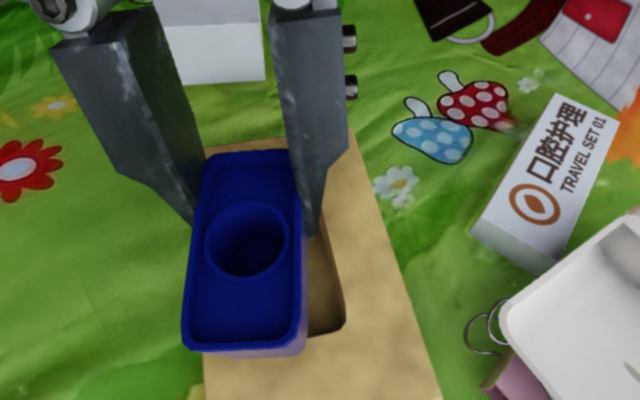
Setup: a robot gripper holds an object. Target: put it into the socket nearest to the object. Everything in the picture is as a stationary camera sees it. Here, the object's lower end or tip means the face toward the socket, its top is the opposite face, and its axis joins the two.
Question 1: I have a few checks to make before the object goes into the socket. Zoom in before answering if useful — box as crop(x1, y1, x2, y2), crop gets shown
crop(120, 90, 430, 400)
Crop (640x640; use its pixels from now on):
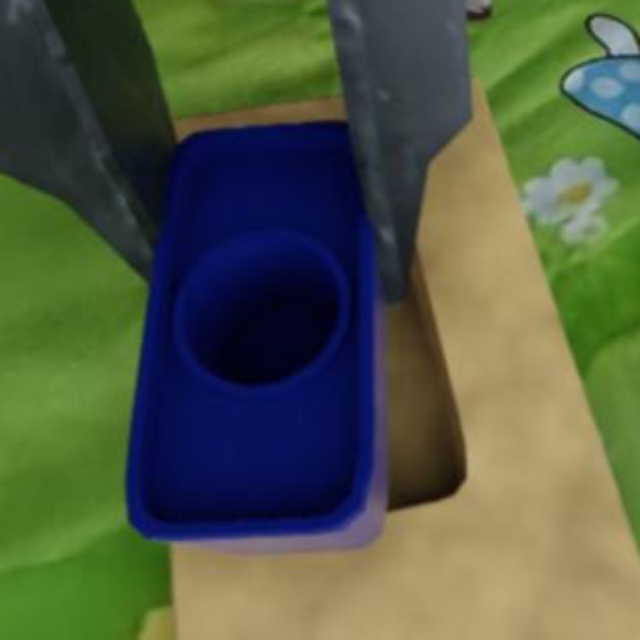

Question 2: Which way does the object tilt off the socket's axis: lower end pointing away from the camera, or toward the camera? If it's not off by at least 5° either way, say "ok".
ok

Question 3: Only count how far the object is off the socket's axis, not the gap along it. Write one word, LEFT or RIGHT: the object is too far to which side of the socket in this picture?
LEFT

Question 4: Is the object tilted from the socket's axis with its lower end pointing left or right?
Right

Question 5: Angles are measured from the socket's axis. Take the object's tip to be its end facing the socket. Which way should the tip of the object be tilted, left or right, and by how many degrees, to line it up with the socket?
Left, 7 degrees

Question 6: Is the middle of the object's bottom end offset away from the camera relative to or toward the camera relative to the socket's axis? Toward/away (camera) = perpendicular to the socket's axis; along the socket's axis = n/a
Toward

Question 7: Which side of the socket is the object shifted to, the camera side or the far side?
The camera side, 5.4 mm.

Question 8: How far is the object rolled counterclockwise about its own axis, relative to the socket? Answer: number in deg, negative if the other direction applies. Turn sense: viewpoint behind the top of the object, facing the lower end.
-10
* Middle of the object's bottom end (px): (303, 373)
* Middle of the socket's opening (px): (345, 338)
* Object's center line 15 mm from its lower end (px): (278, 334)
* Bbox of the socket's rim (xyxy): [234, 184, 478, 536]
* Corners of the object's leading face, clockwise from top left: (231, 229), (385, 219), (391, 550), (203, 558)
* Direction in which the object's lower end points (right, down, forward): [0.08, 0.47, 0.88]
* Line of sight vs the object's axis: 22°
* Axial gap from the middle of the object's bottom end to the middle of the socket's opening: 3.4 mm
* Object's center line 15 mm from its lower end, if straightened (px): (292, 327)
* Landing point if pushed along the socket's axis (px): (305, 381)
